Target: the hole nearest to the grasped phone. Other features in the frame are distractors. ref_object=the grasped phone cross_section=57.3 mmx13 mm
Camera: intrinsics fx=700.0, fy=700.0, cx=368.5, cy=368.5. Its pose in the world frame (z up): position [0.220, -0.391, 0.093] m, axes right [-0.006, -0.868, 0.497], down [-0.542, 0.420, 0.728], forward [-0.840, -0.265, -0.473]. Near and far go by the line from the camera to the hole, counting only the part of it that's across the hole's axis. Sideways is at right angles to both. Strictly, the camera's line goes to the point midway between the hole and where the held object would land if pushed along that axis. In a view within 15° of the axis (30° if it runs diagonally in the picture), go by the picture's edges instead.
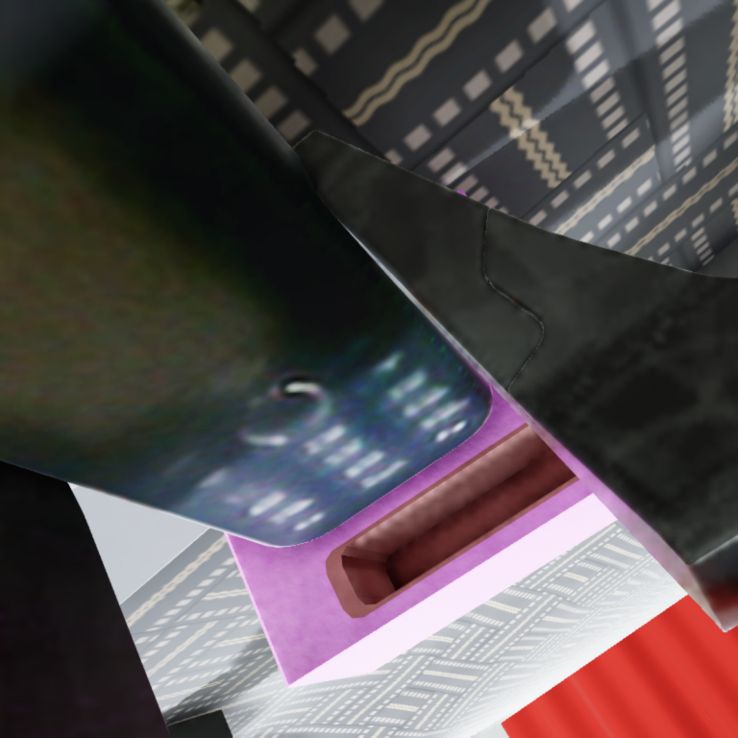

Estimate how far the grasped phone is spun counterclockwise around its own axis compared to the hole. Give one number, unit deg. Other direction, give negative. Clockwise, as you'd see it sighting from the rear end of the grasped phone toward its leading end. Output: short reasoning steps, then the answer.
Across its leading end, its midline runs from (309, 520) to (474, 409)
Matched to the hole, that would run from (309, 521) to (473, 408)
So it's rolled about 1° clockwise
Answer: -1
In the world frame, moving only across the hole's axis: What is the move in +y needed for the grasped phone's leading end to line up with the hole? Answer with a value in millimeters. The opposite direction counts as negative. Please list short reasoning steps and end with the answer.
Move down in the image ≈ 1.4 mm, along [-0.38, 0.79, 0.48]
Move away from the camera ≈ -17.3 mm, along [-0.21, 0.44, -0.87]
y: 1.4 × 0.79 + -17.3 × 0.44 = -6.5 mm
Answer: -6.5
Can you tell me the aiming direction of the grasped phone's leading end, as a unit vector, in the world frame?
[-0.88, -0.45, 0.13]
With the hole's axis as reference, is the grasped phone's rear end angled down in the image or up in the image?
up
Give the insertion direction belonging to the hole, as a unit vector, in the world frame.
[-0.90, -0.44, 0.00]
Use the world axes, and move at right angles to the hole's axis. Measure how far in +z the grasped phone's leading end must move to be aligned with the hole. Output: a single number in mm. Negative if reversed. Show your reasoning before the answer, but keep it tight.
Move down in the image ≈ 1.4 mm, along [-0.38, 0.79, 0.48]
Move away from the camera ≈ -17.3 mm, along [-0.21, 0.44, -0.87]
z: 1.4 × 0.48 + -17.3 × -0.87 = 15.7 mm
Answer: 15.7
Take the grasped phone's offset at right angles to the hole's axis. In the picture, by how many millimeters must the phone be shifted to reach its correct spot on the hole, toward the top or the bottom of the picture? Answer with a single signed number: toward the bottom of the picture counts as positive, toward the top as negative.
+1.4 mm
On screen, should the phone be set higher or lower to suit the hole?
lower
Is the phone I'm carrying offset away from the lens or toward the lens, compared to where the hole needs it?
It's offset away from the lens.
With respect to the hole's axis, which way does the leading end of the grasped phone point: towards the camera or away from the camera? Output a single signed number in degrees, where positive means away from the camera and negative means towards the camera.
-7
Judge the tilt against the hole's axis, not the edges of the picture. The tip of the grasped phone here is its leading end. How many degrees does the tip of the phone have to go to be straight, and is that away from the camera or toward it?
7°, away from the camera
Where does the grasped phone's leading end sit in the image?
(389, 466)
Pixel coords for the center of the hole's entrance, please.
(461, 509)
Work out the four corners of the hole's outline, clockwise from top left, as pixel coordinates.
(336, 553), (560, 404), (600, 460), (364, 611)
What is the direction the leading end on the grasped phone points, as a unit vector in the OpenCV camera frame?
[0.46, 0.39, 0.80]
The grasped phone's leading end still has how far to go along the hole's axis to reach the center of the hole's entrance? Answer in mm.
3.7 mm
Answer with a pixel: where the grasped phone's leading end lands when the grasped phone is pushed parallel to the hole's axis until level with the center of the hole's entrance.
(395, 469)
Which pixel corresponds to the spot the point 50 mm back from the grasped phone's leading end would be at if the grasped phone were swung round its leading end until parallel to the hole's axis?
(272, 407)
